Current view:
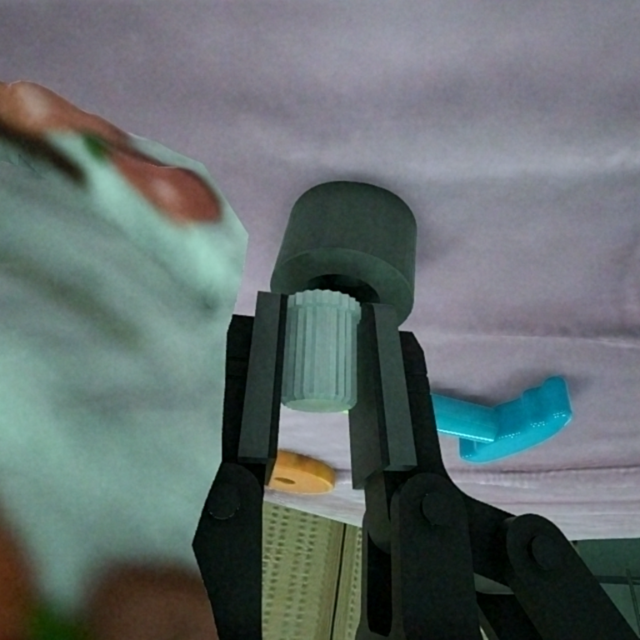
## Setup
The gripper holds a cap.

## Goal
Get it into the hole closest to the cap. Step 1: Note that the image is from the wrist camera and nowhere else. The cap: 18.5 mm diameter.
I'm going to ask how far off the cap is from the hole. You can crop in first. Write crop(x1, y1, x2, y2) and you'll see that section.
crop(210, 100, 510, 400)
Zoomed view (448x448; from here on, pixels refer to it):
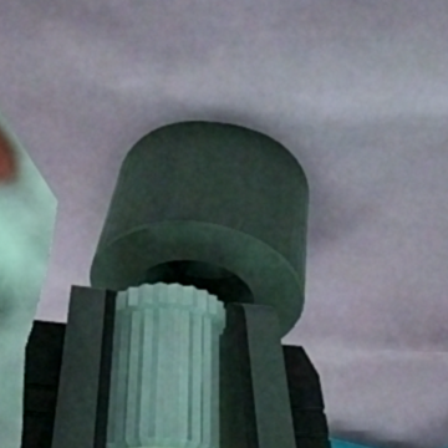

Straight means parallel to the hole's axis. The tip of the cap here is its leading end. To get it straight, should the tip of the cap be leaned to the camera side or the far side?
Lean it 10° to the far side.

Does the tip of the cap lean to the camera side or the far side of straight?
It leans to the camera side, by 10°.

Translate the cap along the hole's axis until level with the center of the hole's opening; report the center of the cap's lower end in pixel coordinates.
[175, 261]

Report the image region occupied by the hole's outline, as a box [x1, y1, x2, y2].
[135, 259, 255, 334]

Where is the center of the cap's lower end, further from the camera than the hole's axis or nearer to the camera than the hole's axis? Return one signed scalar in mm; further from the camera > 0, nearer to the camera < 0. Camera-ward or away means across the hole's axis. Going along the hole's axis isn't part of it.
-10

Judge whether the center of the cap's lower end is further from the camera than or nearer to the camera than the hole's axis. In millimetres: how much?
nearer, 10 mm

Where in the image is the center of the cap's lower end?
[166, 310]

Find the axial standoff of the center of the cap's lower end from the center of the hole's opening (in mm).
10 mm

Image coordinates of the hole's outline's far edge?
[187, 332]

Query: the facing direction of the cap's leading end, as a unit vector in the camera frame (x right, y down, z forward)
[0.03, -0.92, 0.40]

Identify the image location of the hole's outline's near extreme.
[202, 261]

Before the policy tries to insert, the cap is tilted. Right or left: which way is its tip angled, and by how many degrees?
Left, 8 degrees

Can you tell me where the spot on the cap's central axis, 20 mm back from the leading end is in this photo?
[161, 434]

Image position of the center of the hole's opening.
[194, 299]
